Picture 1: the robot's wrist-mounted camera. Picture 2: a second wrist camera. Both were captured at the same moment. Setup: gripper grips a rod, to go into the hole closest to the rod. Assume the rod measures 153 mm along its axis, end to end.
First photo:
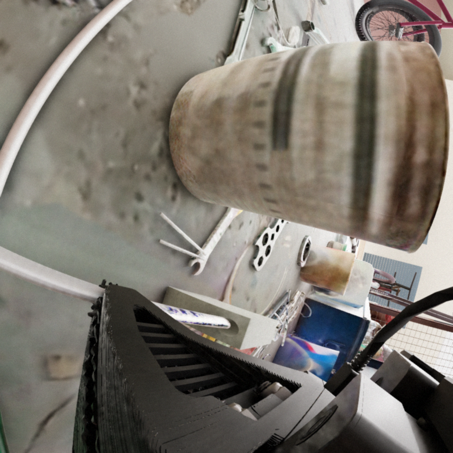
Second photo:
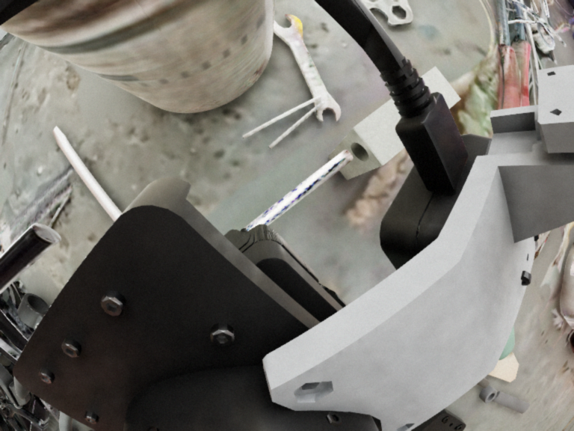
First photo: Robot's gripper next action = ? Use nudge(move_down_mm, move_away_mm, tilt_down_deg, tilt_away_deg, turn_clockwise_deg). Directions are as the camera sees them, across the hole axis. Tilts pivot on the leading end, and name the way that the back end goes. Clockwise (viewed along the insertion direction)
nudge(2.4, -0.1, 3, -5, 0)
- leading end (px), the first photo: [223, 322]
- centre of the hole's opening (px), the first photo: [226, 326]
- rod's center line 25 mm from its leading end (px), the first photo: [196, 318]
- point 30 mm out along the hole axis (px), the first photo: [199, 325]
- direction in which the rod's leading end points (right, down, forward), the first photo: [0.55, 0.41, 0.73]
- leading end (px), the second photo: [349, 154]
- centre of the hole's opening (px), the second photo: [359, 152]
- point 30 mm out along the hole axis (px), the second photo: [311, 190]
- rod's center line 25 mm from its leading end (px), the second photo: [308, 185]
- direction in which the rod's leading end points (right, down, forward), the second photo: [0.79, -0.61, -0.12]
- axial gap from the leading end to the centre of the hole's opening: 4.7 mm
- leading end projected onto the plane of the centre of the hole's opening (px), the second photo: [356, 148]
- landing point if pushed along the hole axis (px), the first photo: [226, 322]
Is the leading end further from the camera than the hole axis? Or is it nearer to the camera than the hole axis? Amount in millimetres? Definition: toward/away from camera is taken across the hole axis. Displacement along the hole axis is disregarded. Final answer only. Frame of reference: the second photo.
0.8 mm further
